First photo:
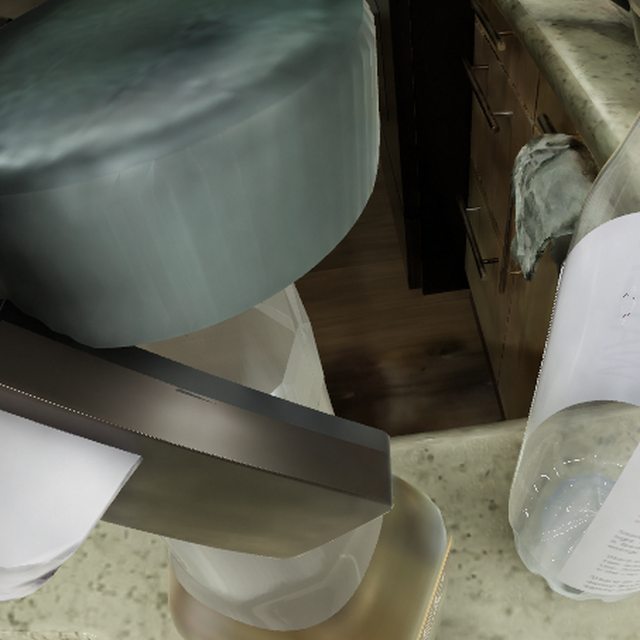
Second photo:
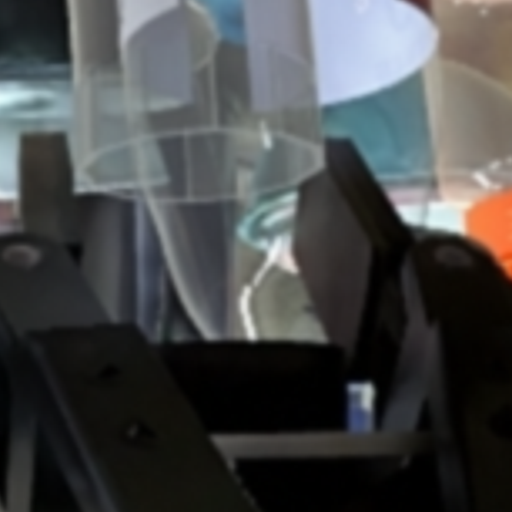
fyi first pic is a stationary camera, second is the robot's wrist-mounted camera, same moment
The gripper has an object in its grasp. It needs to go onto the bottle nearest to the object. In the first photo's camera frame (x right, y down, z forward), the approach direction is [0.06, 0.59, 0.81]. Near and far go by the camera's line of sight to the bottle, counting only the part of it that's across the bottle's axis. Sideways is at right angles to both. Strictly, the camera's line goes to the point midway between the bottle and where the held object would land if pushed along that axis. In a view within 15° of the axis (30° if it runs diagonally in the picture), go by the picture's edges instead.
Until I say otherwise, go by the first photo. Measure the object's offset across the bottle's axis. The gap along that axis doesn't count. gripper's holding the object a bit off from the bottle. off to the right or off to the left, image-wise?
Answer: to the right
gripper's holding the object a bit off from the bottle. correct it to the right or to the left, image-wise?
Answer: to the left
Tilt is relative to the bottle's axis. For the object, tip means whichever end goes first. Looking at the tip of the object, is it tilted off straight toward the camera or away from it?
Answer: Away
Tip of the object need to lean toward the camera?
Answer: Yes
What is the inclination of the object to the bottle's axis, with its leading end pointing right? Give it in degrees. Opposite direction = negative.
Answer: -1.2
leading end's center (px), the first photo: [163, 176]
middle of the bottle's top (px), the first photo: [170, 342]
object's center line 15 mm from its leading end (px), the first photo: [119, 39]
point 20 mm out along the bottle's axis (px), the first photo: [111, 227]
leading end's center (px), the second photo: [202, 355]
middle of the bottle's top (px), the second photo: [200, 169]
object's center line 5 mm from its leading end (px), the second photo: [202, 391]
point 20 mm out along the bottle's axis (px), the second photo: [206, 312]
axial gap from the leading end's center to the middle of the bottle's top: 24.8 mm
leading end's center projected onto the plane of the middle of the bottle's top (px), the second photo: [196, 183]
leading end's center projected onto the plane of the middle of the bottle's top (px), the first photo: [227, 333]
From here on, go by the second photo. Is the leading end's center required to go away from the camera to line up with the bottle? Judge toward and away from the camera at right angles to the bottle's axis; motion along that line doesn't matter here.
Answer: no
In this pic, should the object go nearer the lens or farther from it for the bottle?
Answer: Nearer
